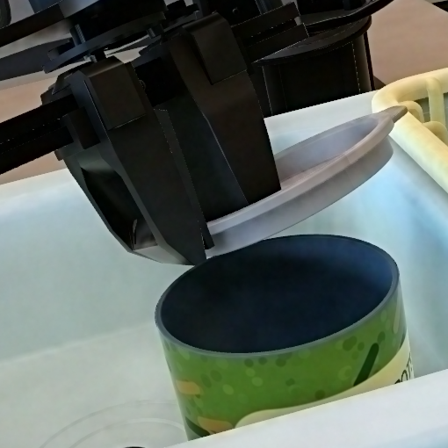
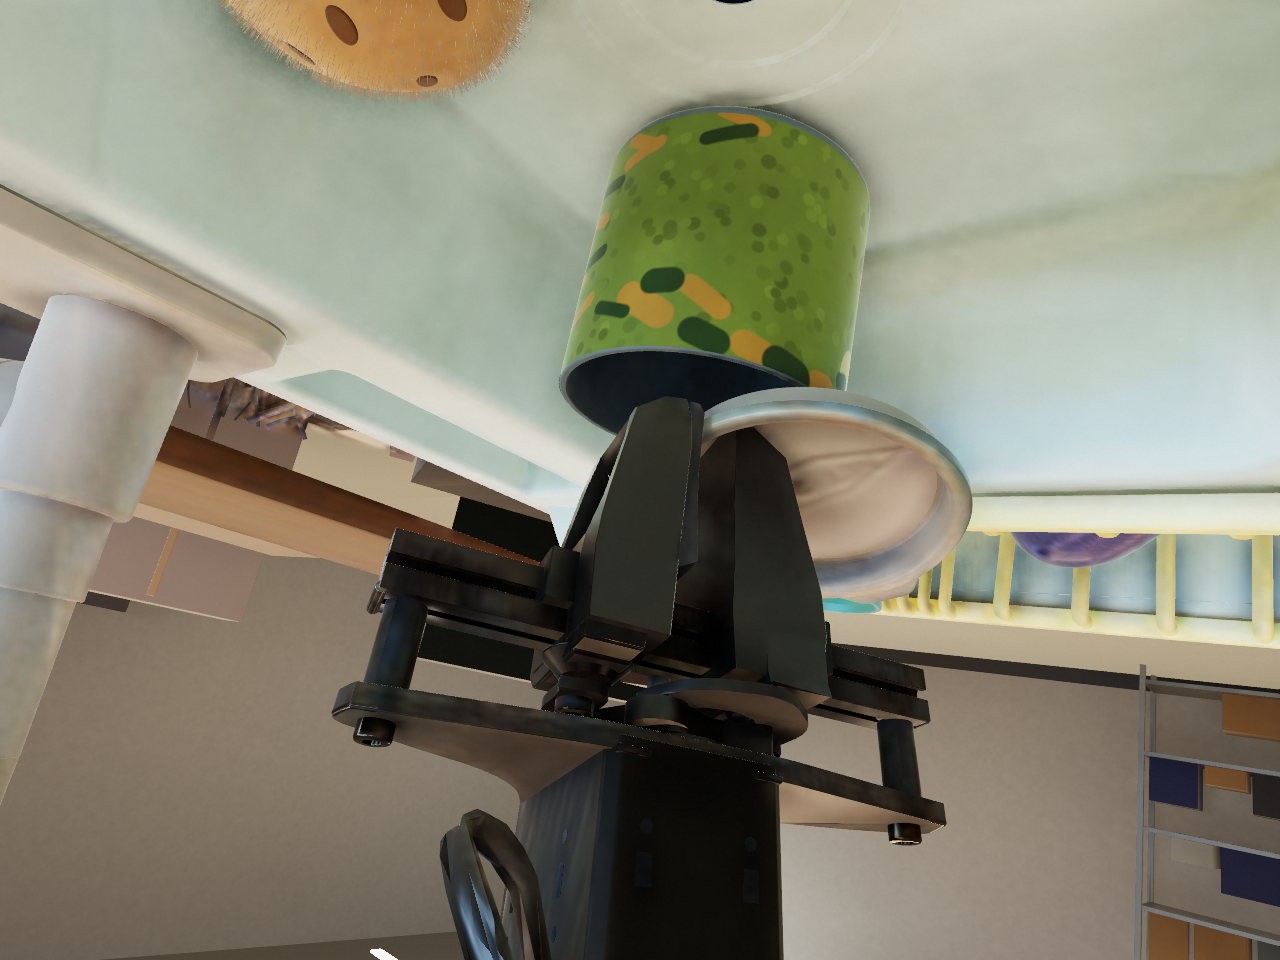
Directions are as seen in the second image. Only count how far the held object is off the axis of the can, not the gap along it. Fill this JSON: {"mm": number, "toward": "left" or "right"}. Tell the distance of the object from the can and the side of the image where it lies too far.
{"mm": 26, "toward": "right"}

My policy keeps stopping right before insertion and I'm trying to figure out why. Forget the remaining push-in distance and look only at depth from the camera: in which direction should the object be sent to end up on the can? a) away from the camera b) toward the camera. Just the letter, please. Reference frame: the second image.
a

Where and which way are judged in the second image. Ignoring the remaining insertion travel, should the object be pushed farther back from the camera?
Yes.

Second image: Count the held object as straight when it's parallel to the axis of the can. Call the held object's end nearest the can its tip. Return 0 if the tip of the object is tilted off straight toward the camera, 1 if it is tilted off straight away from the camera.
1

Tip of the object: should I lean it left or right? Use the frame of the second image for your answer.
Right.

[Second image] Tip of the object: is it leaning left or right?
Left.

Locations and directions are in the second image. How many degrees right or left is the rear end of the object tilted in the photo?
3° right.
